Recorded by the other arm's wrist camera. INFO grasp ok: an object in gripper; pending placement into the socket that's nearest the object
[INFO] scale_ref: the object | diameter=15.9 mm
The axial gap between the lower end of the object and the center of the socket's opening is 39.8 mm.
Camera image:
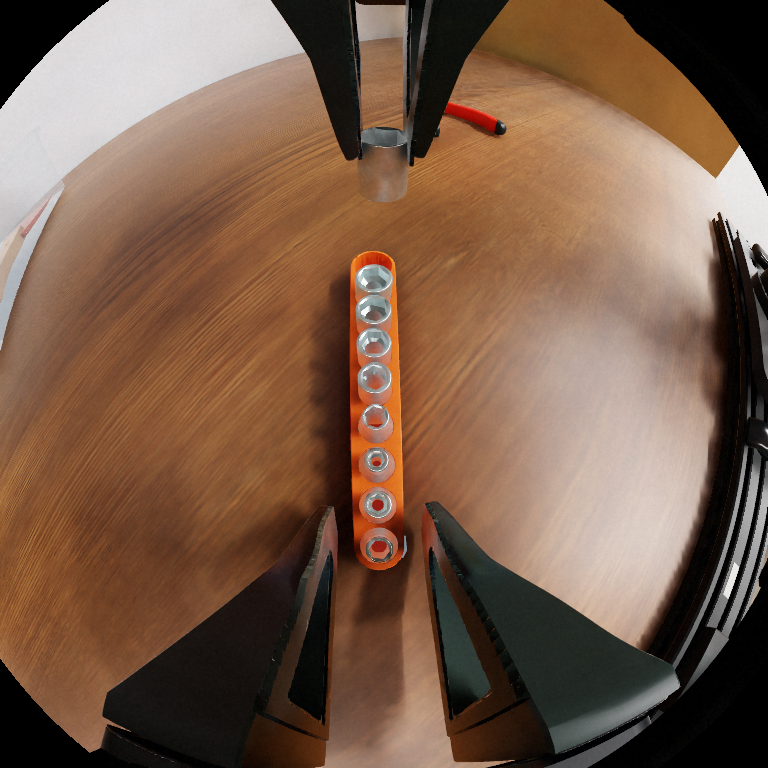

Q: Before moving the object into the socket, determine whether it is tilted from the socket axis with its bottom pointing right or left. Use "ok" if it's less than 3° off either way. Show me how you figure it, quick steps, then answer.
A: Bottom at [382, 190]
20 mm back along its center line: [384, 137]
If it were straight, that would be at [383, 137]
The difference has a component of 0.4 px right
At about 3.5 px/mm, that's 0.4 / 3.5 = 0.1 mm
Its top leans asin(0.1 / 20) = 0° that way
Final answer: ok
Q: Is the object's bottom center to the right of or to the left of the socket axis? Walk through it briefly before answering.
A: Bottom at [382, 190], socket at [372, 265]
Gap along the axis ≈ 39.8 mm
Pushed straight in, it lands at [380, 268]
Its miss has a component of 7.6 px right
Scale that way ≈ 2.39 px/mm
Offset = 7.6 / 2.39 = 3.2 mm
Final answer: right
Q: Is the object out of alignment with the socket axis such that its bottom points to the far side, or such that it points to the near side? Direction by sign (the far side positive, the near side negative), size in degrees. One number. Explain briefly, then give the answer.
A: If it were straight, the object would be seen about 56° from end-on
It's seen about 56° from end-on
Its top leans 56 - 56 = 0°
Final answer: 0
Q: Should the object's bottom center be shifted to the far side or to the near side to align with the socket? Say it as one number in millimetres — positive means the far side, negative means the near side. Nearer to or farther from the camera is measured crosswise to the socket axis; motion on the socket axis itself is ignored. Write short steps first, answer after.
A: Bottom at [382, 190], socket at [372, 265]
Gap along the axis ≈ 39.8 mm
Pushed straight in, it lands at [380, 268]
Its miss has a component of 3.9 px to the near side
Scale that way ≈ 1.72 px/mm
Offset = 3.9 / 1.72 = 2.3 mm
Final answer: +2.3
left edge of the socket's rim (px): [353, 265]
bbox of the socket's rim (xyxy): [354, 252, 391, 279]
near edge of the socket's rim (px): [372, 279]
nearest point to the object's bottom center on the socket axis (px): [372, 186]
